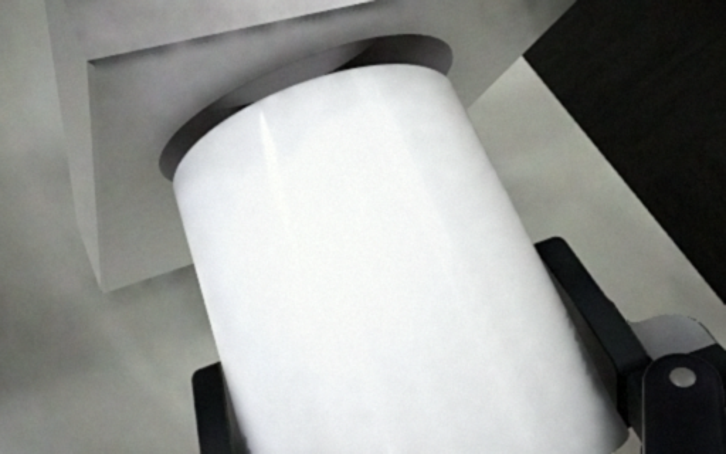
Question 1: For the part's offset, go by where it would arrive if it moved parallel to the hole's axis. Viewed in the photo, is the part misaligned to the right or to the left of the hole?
Left
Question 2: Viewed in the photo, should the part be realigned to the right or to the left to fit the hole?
Right
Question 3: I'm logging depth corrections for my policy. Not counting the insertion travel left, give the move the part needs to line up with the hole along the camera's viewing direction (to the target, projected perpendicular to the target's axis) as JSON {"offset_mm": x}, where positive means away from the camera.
{"offset_mm": 2.9}
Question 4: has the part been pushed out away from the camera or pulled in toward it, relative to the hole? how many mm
pulled in toward the camera, 2.9 mm
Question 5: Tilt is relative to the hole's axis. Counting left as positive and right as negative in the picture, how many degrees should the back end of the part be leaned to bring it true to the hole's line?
-1.6°
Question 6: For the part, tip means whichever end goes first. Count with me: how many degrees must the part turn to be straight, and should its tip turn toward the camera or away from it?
5.3 degrees, toward the camera.
